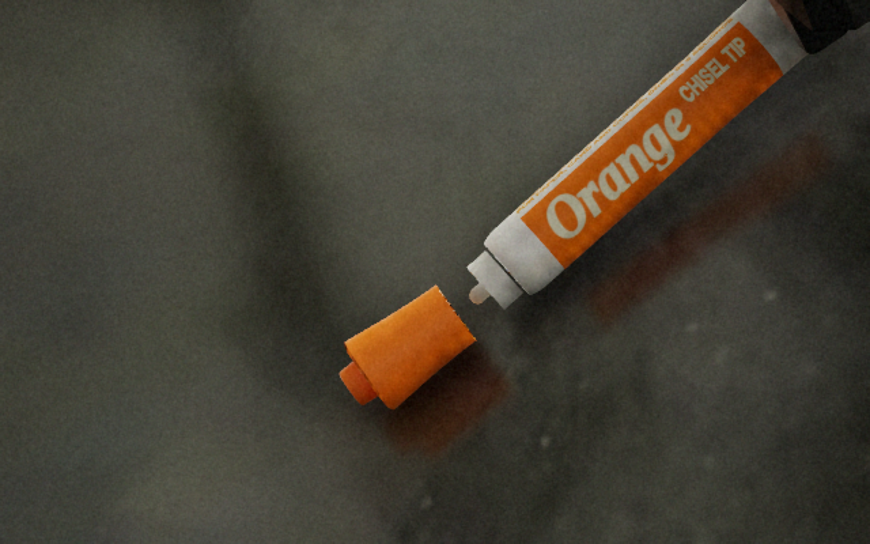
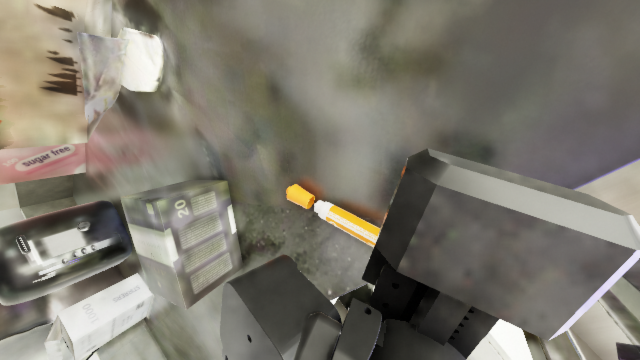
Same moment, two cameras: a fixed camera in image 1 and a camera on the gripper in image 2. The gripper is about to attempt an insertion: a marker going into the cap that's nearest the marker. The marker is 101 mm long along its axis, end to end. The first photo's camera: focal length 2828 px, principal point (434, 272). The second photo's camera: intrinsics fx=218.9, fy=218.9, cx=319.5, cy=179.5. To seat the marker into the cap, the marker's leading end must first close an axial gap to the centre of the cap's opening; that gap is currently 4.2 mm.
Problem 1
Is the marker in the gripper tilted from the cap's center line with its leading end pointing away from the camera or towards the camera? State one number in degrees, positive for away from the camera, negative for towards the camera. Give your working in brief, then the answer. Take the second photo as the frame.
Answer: If it were straight, the marker would be seen about 70° from end-on
It's seen about 65° from end-on
Its back end leans 70 - 65 = 5° towards the camera, so its leading end points away from the camera
=> +5
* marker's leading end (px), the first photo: (471, 301)
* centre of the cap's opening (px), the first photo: (456, 312)
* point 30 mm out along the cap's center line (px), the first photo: (567, 231)
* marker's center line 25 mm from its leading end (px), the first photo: (556, 224)
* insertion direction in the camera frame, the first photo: [-0.81, 0.59, 0.01]
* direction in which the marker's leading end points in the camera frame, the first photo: [-0.74, 0.67, 0.01]
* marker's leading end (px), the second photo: (314, 204)
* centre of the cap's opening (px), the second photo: (310, 202)
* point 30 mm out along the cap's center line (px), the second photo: (336, 217)
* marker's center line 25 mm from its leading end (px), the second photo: (335, 215)
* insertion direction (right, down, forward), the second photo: [-0.83, -0.43, 0.36]
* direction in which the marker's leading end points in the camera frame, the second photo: [-0.81, -0.38, 0.45]
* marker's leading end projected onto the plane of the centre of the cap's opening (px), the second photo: (310, 202)
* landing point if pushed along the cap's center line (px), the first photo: (455, 312)
